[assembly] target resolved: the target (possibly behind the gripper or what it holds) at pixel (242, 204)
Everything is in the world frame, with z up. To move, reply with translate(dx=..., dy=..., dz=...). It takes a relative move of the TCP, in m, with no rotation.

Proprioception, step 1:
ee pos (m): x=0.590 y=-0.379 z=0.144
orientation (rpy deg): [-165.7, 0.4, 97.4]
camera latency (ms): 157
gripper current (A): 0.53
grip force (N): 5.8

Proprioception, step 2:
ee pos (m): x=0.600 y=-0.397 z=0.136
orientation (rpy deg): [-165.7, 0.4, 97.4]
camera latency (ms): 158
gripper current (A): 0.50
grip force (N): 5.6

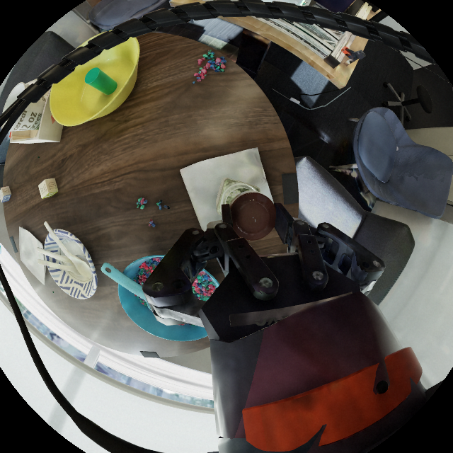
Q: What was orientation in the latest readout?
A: [-165.7, 0.4, 97.4]
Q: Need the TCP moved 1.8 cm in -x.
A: translate(dx=-0.018, dy=0.000, dz=0.000)
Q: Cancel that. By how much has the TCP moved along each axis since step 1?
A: x=0.010 y=-0.018 z=-0.008
